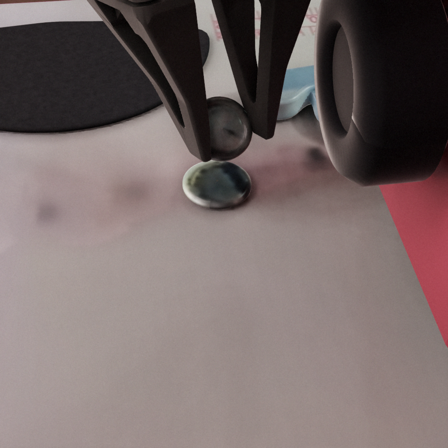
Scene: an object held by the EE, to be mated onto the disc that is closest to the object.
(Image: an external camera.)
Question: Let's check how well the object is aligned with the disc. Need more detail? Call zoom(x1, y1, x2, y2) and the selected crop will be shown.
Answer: zoom(120, 90, 310, 280)
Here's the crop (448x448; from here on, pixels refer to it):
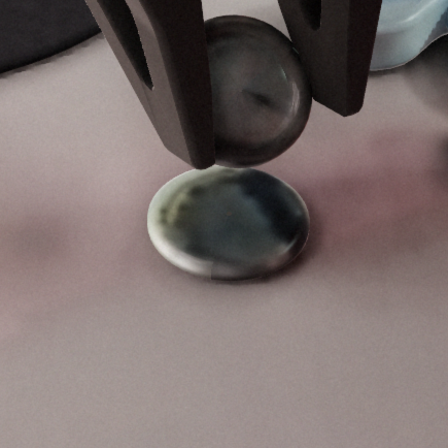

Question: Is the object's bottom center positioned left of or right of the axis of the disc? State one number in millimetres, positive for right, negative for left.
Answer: 0.2

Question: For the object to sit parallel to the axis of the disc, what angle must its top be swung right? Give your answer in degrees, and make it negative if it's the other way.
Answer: -15

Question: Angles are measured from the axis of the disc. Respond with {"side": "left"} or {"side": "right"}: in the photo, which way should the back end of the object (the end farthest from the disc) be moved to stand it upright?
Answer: {"side": "left"}

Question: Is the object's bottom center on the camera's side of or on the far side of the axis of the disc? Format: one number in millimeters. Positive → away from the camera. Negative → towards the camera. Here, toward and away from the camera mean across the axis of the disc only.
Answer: -0.4

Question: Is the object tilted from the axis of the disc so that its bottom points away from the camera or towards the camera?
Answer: away

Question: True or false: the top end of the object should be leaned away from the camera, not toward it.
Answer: True

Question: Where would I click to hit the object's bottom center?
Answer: (235, 93)

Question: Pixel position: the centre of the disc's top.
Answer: (228, 213)

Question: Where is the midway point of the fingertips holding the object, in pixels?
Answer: (265, 133)

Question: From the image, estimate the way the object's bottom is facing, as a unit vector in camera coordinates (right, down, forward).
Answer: [-0.27, 0.15, 0.95]

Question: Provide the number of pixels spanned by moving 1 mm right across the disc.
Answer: 5.4

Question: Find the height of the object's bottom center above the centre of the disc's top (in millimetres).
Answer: 28.8 mm

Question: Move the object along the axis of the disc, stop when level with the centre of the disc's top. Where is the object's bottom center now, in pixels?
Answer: (229, 215)

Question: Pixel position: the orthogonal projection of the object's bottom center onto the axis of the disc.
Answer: (234, 91)
